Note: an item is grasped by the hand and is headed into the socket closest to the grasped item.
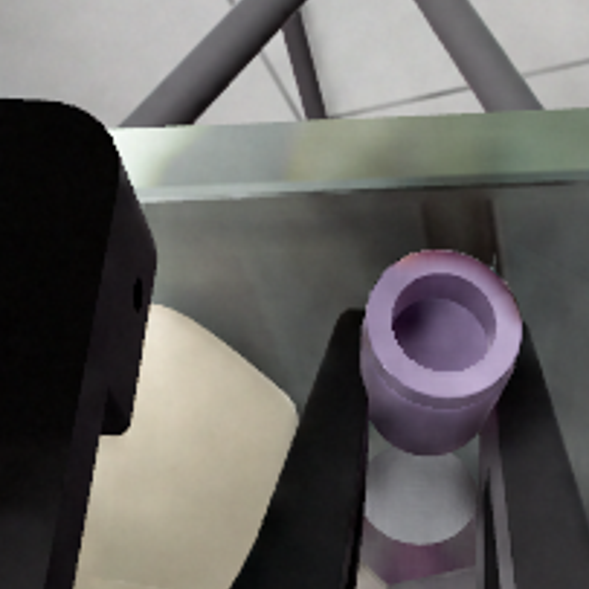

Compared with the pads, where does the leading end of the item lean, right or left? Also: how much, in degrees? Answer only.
0 degrees
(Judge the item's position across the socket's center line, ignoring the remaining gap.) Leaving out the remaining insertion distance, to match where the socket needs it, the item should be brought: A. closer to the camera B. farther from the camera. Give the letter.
A
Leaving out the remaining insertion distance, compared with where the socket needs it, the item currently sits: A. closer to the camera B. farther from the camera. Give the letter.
B
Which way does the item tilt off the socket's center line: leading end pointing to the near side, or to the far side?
Far side
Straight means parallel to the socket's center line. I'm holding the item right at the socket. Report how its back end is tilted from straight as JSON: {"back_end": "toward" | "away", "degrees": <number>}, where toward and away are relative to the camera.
{"back_end": "toward", "degrees": 26}
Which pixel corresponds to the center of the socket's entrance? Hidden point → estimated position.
(418, 491)
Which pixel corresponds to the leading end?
(425, 401)
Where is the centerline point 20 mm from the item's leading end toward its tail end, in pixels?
(432, 370)
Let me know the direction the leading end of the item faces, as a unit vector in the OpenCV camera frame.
[-0.06, 0.22, 0.97]
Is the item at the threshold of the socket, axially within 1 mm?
No
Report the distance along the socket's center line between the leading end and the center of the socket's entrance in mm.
17.4 mm
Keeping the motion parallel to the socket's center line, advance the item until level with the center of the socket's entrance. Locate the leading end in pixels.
(419, 480)
